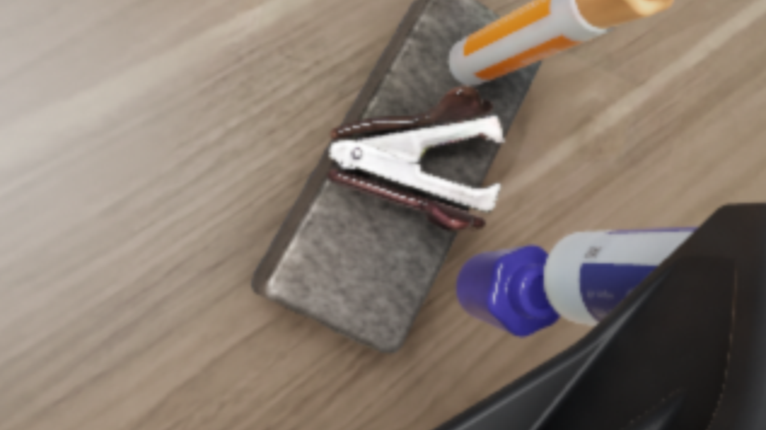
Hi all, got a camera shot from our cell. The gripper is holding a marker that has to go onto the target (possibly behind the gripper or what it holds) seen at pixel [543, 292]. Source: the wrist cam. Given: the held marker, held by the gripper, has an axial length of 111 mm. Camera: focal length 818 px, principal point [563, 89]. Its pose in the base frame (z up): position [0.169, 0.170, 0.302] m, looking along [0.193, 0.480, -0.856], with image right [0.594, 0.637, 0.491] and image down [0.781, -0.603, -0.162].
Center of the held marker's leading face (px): [583, 276]
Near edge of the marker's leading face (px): [543, 273]
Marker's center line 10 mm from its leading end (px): [607, 278]
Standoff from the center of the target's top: 13.8 mm
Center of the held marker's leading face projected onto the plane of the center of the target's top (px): [550, 274]

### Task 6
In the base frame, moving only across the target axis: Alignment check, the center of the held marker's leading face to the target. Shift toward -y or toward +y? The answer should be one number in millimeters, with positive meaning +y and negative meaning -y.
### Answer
-3.7

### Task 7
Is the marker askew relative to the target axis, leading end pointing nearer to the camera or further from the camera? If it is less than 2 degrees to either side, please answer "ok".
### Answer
Further

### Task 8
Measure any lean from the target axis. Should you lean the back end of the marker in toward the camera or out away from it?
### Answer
away

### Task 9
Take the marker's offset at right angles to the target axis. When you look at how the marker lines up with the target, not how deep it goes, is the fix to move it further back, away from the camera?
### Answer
No

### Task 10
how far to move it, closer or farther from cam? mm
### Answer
closer, 1.4 mm

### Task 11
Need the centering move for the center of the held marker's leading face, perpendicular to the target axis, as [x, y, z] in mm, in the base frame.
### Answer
[1.4, -3.7, 0.0]

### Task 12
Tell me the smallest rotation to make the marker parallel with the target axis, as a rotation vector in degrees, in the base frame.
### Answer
[-4, 4, 0]
